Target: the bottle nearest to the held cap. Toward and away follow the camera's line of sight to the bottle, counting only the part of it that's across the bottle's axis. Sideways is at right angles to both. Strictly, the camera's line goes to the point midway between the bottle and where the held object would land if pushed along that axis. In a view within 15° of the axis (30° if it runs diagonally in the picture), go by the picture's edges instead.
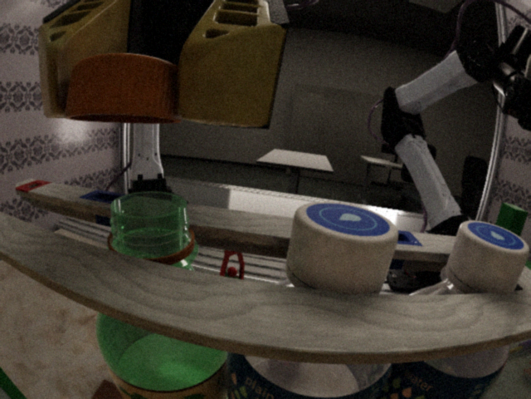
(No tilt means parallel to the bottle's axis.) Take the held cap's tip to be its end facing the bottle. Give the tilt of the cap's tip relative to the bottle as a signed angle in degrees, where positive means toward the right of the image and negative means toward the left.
-3°
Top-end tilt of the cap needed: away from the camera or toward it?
The top end needs tilting 5° toward the camera.
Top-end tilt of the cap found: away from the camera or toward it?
The top end is tilted 5° away from the camera.
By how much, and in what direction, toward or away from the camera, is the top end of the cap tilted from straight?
5° away from the camera
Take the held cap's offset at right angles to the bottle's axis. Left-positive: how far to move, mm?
-7.1 mm
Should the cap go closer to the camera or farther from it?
Farther
